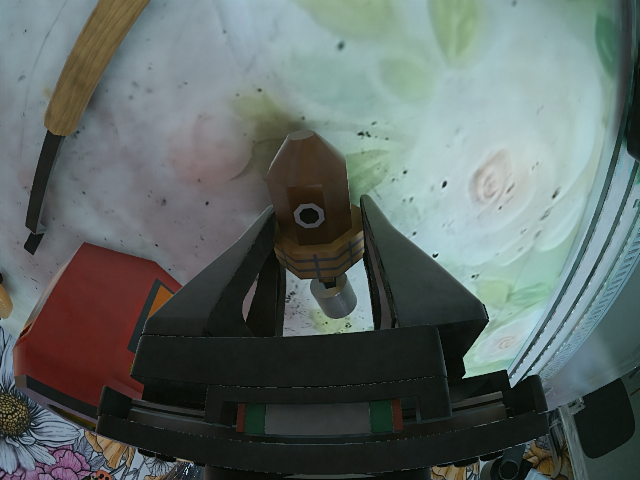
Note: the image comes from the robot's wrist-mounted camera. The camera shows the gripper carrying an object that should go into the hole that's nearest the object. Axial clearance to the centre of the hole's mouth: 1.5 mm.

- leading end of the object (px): x=326, y=277
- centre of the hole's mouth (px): x=328, y=282
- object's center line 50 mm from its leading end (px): x=310, y=185
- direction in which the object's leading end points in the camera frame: [0.14, 0.75, 0.64]
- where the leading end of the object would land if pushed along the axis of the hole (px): x=327, y=279
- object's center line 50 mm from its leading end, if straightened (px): x=282, y=192
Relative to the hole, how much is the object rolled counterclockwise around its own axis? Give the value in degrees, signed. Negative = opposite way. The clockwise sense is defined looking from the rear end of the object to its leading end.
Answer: -2
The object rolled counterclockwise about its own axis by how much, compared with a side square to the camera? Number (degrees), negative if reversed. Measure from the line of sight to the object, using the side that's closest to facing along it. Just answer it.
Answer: -9
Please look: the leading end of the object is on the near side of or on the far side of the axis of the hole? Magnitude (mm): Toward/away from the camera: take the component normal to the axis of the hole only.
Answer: far side, 2 mm
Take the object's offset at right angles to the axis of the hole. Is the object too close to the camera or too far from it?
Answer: Too far
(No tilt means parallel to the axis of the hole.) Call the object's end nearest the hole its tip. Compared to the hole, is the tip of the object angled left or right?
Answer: Left.
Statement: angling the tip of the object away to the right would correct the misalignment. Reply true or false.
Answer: true
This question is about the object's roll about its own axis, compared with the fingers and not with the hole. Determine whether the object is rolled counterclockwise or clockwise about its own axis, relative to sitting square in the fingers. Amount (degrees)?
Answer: clockwise, 1°
